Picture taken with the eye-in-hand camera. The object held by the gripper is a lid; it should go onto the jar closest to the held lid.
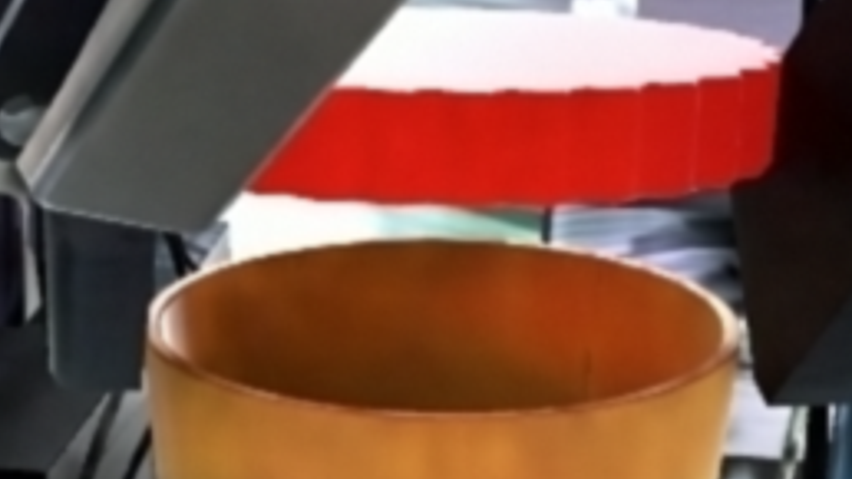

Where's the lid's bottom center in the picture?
(432, 146)
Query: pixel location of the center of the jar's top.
(435, 314)
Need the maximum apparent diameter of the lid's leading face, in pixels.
675 px
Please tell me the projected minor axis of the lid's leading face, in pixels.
111 px
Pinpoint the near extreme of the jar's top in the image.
(431, 418)
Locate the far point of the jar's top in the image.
(437, 232)
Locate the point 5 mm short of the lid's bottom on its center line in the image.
(435, 79)
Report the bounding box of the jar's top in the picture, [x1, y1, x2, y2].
[138, 233, 744, 416]
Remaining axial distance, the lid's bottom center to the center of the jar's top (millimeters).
12 mm
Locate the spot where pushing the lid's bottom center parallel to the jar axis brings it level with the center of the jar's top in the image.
(426, 300)
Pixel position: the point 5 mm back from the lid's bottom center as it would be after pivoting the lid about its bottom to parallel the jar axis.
(434, 80)
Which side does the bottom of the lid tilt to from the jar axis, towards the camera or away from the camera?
towards
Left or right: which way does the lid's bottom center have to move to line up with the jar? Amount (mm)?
right, 1 mm
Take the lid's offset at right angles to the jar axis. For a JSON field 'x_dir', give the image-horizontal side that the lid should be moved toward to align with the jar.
right
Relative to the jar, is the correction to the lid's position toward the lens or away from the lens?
Toward the lens
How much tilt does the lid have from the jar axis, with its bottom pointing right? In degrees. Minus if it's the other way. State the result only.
-1
